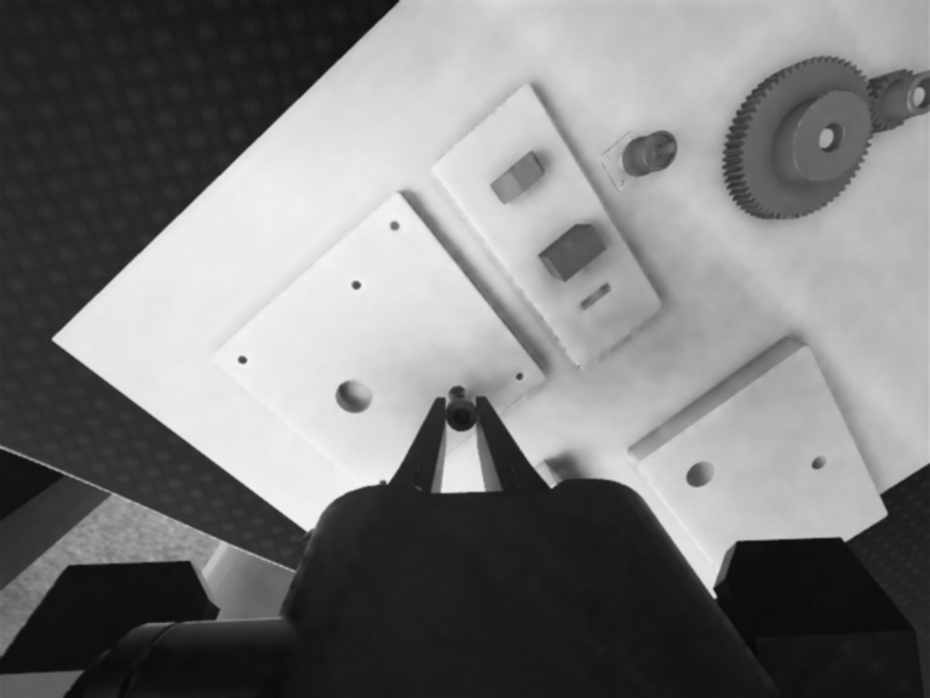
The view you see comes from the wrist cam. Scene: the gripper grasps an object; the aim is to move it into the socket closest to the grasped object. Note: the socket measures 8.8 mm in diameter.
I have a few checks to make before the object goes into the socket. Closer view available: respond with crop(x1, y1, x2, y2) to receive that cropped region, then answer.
crop(370, 350, 500, 480)
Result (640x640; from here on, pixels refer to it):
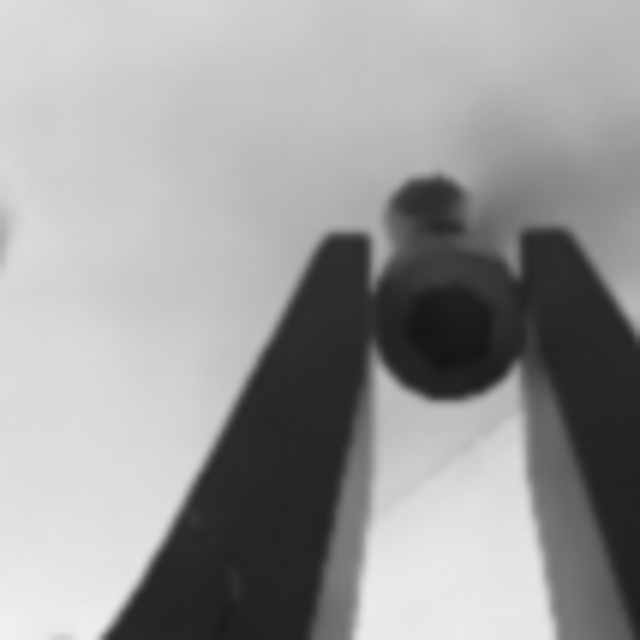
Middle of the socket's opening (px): [430, 218]
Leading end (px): [439, 260]
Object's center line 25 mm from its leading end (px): [448, 317]
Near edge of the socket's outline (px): [422, 177]
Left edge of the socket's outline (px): [386, 227]
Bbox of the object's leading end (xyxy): [397, 218, 482, 302]
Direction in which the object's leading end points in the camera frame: [-0.04, -0.05, 1.00]
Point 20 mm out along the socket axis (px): [450, 315]
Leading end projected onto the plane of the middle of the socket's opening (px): [436, 244]
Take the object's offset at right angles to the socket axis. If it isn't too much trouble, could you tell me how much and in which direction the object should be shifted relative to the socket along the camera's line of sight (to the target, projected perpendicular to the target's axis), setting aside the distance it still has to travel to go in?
3.0 mm toward the camera
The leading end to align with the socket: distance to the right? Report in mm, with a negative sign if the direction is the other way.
0.0
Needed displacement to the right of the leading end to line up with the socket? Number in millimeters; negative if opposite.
0.0
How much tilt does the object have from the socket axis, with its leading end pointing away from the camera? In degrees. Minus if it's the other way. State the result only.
+16.1
